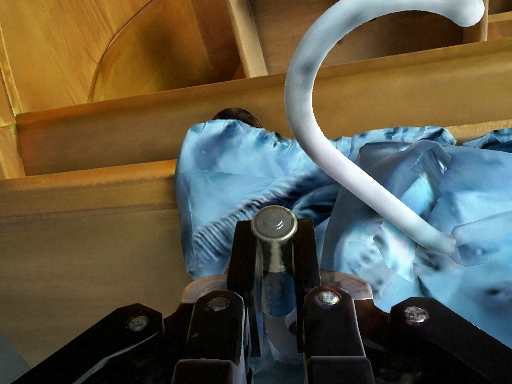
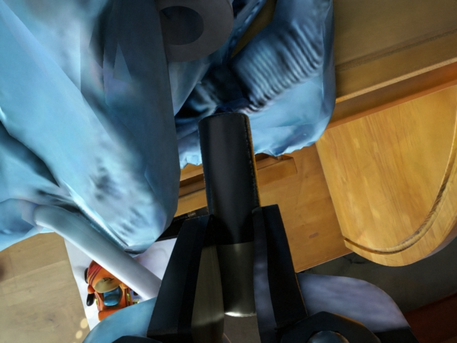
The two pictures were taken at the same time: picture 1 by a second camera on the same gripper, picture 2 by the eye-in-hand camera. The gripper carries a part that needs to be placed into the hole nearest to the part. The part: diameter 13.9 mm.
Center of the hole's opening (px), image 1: (304, 319)
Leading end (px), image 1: (278, 301)
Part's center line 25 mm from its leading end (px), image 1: (276, 265)
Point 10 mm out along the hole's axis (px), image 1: (304, 313)
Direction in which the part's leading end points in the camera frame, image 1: [0.06, 0.65, 0.76]
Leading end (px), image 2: (223, 118)
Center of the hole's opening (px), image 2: (178, 27)
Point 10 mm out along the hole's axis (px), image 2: (180, 55)
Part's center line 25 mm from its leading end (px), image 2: (235, 212)
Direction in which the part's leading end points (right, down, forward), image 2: [-0.13, -0.99, 0.08]
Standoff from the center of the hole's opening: 33.0 mm
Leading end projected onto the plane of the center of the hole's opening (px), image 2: (209, 17)
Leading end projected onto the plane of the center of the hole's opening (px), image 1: (280, 323)
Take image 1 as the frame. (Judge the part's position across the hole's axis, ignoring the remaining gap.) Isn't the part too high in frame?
No
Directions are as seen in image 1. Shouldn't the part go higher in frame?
Yes
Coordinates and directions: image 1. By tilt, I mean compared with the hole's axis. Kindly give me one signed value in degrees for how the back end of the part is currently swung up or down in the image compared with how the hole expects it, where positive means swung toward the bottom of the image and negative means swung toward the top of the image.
-12°
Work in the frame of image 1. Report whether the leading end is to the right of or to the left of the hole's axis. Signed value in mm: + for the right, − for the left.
-10.0
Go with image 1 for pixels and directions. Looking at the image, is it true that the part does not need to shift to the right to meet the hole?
No
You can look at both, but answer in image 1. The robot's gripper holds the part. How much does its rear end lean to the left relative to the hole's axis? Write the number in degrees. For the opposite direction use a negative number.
-1
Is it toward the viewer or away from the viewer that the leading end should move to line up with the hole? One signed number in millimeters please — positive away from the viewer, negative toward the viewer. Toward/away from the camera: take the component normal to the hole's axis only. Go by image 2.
+2.6
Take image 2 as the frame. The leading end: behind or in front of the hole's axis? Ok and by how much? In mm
In front, 2.6 mm
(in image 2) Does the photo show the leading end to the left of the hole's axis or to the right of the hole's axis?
Right
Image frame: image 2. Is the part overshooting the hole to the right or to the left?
right
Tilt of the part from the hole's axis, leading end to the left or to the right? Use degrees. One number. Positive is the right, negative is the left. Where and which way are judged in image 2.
-1
